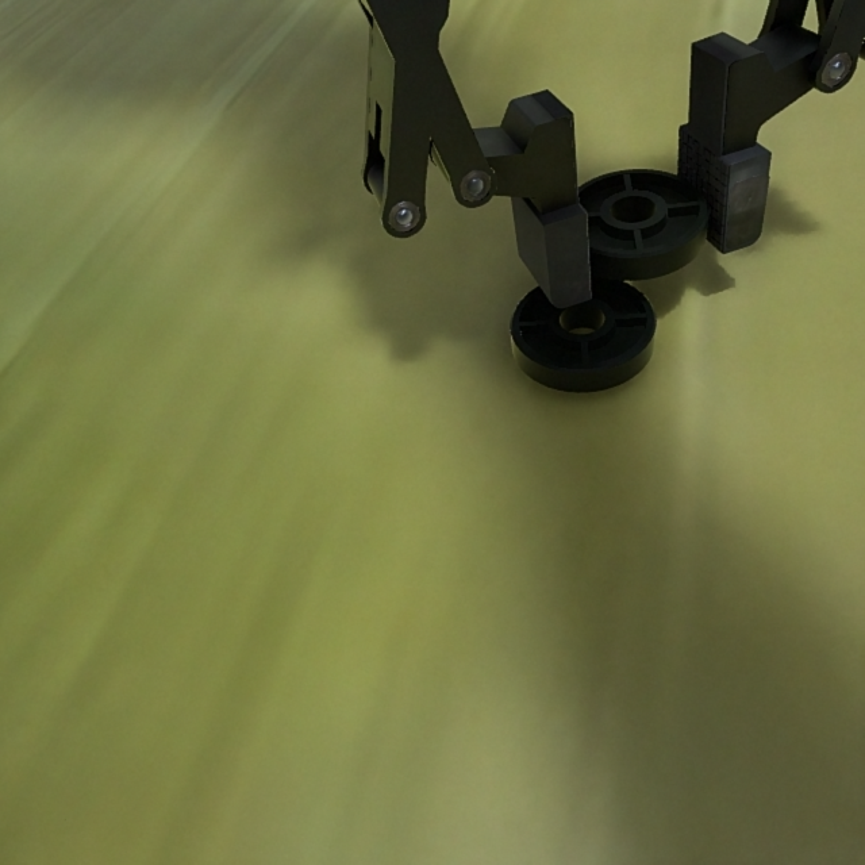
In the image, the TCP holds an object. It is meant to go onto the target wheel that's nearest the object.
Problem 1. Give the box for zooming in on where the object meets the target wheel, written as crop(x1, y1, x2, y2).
crop(440, 120, 840, 520)
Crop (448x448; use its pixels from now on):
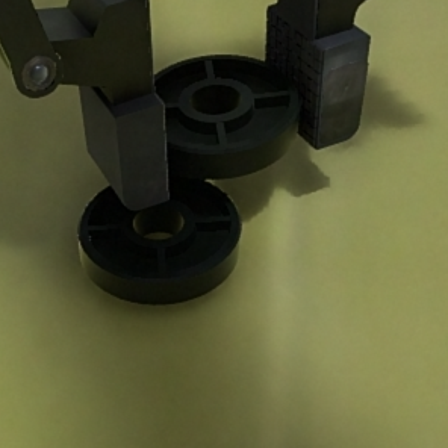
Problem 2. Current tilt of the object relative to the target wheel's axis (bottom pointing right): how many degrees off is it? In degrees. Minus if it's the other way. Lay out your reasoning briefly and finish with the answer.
Bottom at (214, 130)
10 mm back along its center line: (216, 79)
If it were straight, that would be at (217, 78)
The difference has a component of 0.8 px left
At about 6.39 px/mm, that's 0.8 / 6.39 = 0.1 mm
Its back end leans asin(0.1 / 10) = 1° that way, so its bottom points right
Answer: 1
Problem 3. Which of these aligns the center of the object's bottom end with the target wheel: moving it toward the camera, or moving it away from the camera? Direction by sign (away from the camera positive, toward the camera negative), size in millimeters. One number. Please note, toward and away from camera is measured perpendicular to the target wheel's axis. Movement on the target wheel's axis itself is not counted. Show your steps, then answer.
Bottom at (214, 130), target wheel at (158, 222)
Gap along the axis ≈ 5.9 mm
Pushed straight on, it lands at (212, 157)
Its miss has a component of 63.9 px away from the camera
Scale that way ≈ 3.86 px/mm
Offset = 63.9 / 3.86 = 16.6 mm
Answer: -16.6
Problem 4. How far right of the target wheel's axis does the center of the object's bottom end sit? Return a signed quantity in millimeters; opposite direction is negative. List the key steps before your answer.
Bottom at (214, 130), target wheel at (158, 222)
Gap along the axis ≈ 5.9 mm
Pushed straight on, it lands at (212, 157)
Its miss has a component of 53.0 px right
Scale that way ≈ 5.99 px/mm
Offset = 53.0 / 5.99 = 8.8 mm
Answer: 8.8
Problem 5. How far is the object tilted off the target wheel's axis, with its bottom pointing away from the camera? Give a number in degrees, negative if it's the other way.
1
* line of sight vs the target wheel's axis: 48°
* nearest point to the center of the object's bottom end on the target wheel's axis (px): (158, 195)
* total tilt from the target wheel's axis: 1°
